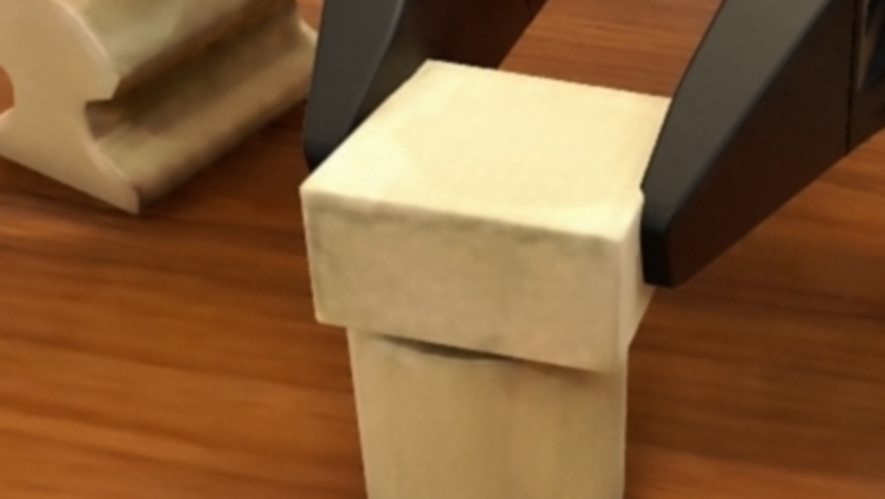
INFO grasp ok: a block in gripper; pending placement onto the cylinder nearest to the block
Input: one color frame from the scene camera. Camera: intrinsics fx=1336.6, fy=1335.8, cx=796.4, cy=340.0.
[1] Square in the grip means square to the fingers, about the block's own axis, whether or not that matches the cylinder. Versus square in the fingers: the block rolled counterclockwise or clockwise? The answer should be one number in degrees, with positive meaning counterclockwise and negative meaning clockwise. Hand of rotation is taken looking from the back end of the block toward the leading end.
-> 5

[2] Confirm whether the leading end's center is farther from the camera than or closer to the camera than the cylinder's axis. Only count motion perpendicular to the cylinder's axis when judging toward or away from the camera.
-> Closer

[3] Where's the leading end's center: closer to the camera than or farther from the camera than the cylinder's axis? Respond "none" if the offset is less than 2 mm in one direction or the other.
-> Closer

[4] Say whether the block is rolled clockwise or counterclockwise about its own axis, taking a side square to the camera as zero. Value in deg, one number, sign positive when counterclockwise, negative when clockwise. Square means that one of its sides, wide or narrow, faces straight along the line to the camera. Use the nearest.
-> -19

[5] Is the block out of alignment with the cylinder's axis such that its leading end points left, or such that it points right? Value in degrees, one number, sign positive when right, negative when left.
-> -1

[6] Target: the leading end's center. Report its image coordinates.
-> [515, 270]

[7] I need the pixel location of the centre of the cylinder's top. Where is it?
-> [488, 274]

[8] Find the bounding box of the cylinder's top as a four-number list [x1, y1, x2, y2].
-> [342, 203, 629, 359]

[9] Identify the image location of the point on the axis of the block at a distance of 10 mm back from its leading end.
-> [513, 183]

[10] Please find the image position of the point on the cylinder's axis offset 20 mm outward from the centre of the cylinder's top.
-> [478, 99]

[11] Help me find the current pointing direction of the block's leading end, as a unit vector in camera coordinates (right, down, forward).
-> [-0.10, 0.81, 0.57]

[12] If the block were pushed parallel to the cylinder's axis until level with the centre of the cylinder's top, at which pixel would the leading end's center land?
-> [516, 287]

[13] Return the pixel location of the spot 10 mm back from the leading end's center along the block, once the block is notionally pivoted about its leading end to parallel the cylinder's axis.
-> [511, 184]
